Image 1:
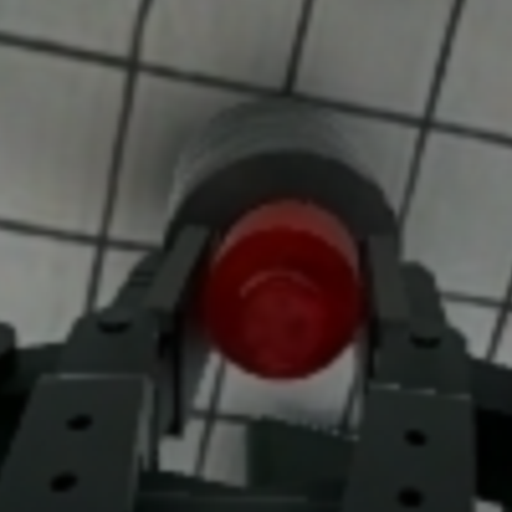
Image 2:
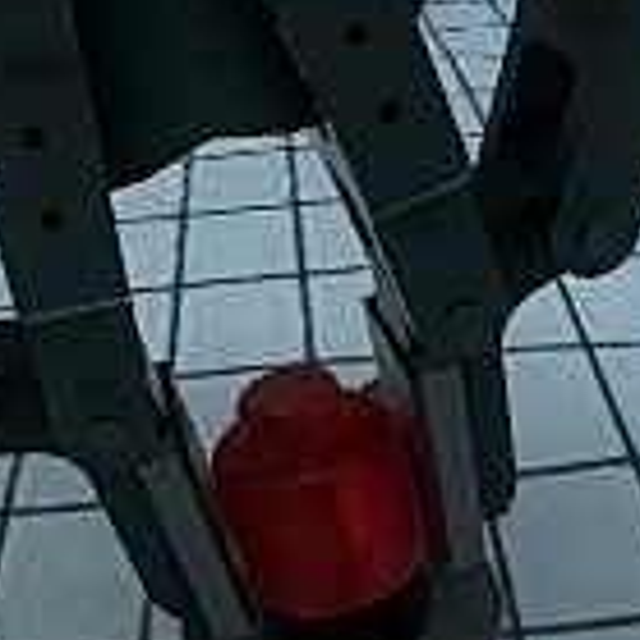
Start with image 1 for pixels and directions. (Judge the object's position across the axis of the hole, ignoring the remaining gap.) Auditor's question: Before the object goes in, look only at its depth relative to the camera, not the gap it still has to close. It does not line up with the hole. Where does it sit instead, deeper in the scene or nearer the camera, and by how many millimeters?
Nearer the camera, 2.6 mm

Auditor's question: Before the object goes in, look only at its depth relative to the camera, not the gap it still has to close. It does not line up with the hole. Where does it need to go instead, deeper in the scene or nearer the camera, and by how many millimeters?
Deeper in the scene, 2.6 mm

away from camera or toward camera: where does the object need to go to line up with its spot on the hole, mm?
away from camera, 2.6 mm

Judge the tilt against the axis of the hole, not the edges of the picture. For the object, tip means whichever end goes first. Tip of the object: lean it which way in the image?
Left

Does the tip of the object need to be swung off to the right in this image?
No.

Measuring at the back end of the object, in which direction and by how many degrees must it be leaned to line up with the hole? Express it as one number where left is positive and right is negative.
-6°

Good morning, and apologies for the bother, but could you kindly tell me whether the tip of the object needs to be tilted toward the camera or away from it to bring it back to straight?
Toward

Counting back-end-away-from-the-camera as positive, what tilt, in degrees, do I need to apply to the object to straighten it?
11 degrees
